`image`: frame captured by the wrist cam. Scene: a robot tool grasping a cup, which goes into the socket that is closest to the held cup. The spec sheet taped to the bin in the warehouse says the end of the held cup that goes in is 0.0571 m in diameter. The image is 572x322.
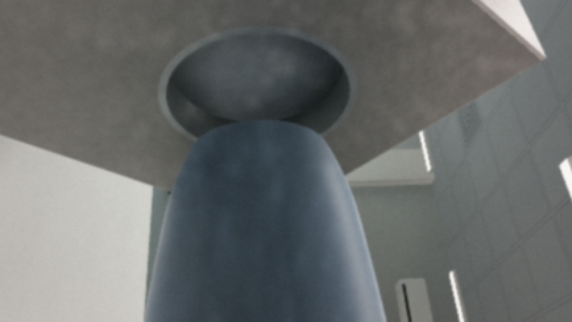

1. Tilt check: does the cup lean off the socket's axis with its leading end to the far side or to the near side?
near side
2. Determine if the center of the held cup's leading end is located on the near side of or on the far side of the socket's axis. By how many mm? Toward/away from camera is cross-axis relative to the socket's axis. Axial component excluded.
14.2 mm to the far side
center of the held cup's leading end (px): [259, 152]
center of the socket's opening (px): [258, 99]
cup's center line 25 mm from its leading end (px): [261, 221]
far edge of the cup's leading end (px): [260, 180]
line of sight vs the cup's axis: 63 degrees
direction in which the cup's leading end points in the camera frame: [-0.04, -0.88, 0.48]
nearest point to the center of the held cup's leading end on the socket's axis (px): [259, 127]
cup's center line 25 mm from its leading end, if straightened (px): [262, 217]
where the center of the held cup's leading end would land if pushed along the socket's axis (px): [258, 125]
